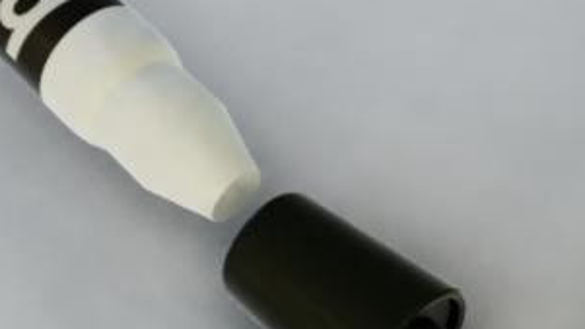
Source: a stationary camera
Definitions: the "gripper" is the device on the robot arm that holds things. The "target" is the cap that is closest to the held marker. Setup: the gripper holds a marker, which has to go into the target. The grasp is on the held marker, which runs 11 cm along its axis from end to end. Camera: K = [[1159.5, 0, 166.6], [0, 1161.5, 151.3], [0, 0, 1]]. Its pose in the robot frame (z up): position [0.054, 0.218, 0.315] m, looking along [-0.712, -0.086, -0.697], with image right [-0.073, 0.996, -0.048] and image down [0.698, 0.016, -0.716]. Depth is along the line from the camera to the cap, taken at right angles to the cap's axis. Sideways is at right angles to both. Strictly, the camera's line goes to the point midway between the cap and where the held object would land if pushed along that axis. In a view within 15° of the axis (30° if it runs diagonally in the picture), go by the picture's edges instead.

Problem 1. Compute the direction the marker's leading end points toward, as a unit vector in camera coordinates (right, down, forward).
[0.64, 0.62, -0.45]

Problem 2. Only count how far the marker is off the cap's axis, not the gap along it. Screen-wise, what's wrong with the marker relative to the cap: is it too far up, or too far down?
It's too far up on the screen.

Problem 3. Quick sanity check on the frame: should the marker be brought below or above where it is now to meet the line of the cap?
Below

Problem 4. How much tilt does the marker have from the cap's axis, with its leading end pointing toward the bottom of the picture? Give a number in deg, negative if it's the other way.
6

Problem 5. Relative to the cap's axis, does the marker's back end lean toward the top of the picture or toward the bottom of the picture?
Up

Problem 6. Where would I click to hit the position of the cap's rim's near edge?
(244, 228)

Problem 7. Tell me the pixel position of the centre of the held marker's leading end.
(236, 196)

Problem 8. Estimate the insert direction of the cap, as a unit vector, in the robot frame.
[0.70, 0.71, 0.00]

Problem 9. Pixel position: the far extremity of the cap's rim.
(289, 261)

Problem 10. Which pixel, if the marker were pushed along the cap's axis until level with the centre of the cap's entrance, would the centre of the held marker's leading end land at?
(269, 221)

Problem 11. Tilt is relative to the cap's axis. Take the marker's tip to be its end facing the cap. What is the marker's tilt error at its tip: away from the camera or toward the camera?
The tip is off by 7° away from the camera.

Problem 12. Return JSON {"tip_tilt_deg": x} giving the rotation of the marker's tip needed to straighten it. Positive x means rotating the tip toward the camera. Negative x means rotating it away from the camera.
{"tip_tilt_deg": 7}

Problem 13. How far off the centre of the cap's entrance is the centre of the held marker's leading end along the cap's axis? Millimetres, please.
5.7 mm

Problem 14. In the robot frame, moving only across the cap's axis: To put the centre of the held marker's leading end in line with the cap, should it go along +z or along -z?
-z

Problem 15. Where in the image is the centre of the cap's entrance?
(268, 245)

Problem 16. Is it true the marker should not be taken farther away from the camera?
No

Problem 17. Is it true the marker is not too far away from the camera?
Yes

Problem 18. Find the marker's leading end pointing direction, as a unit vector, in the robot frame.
[0.71, 0.69, -0.16]
